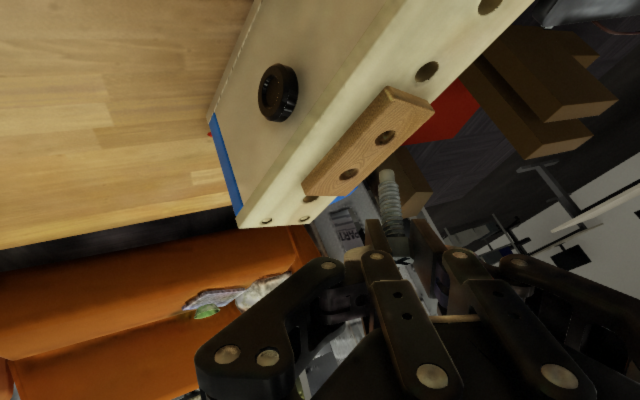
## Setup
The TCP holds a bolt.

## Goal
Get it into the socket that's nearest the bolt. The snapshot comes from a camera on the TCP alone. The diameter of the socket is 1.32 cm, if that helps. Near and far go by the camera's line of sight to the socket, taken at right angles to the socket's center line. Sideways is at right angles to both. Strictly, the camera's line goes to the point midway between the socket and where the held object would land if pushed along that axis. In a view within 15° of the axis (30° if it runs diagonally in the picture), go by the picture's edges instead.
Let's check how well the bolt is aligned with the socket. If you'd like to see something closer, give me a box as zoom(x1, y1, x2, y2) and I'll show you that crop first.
zoom(310, 80, 430, 200)
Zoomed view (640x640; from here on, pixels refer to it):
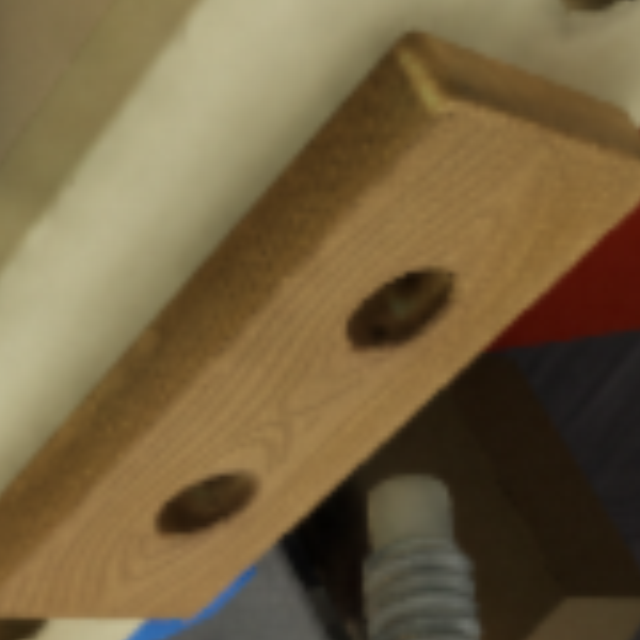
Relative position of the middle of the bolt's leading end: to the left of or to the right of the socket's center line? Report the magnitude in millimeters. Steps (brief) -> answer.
Leading end at [407, 494], socket at [401, 311]
Gap along the axis ≈ 21.8 mm
Pushed straight in, it lands at [320, 338]
Its miss has a component of 83.2 px left
Scale that way ≈ 9.2 px/mm
Offset = 83.2 / 9.2 = 9.0 mm
Answer: left, 9.0 mm
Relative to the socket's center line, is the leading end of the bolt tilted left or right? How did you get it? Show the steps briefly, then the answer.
Leading end at [407, 494]
10 mm back along its center line: [416, 575]
If it were straight, that would be at [449, 571]
The difference has a component of 30.4 px left
At about 9.86 px/mm, that's 30.4 / 9.86 = 3.1 mm
Its back end leans asin(3.1 / 10) = 18° that way, so its leading end points right
Answer: right
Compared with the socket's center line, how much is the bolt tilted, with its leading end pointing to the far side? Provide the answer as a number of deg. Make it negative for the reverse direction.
+11
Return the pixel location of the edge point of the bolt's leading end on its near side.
[397, 474]
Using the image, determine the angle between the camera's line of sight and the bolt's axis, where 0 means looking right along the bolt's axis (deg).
58 deg
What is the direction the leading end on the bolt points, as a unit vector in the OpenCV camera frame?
[0.00, -0.88, 0.47]
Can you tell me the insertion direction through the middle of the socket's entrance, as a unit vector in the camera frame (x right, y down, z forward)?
[-0.36, -0.83, 0.42]
